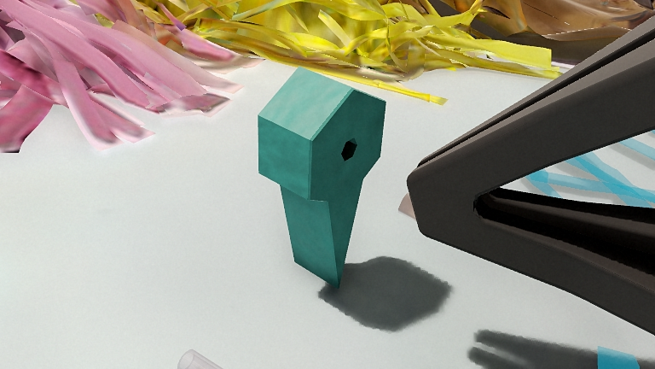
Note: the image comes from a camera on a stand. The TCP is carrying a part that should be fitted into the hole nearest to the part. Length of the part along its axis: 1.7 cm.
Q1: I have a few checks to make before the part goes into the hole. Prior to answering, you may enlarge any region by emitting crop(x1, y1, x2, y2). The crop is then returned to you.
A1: crop(310, 100, 420, 210)
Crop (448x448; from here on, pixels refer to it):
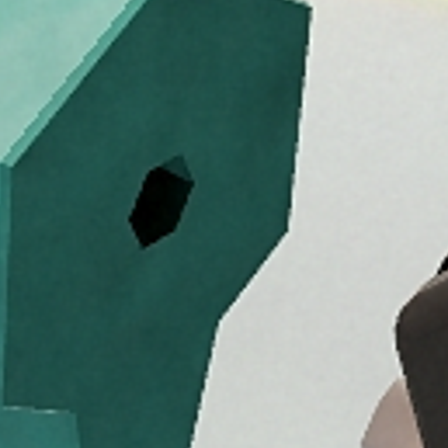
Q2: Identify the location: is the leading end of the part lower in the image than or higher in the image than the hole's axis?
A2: Lower
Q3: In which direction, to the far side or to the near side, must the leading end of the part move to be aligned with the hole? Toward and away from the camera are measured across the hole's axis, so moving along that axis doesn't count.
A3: Near side
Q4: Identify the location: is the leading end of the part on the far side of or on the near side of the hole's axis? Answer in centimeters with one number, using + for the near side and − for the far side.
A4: -0.4
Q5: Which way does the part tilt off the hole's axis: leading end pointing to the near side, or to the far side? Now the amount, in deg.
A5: 17° to the near side
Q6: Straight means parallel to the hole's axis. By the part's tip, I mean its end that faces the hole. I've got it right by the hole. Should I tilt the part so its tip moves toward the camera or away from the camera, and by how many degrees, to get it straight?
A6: Tip away from the camera, 17°
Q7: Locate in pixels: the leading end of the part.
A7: [378, 416]
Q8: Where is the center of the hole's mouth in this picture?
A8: [161, 201]
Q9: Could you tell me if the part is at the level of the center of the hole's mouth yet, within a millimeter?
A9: No
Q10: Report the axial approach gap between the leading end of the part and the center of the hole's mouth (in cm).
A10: 1.6
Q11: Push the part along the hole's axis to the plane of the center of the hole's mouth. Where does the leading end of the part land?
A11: [150, 303]
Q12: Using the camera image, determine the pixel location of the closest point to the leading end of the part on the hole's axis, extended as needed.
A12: [396, 311]
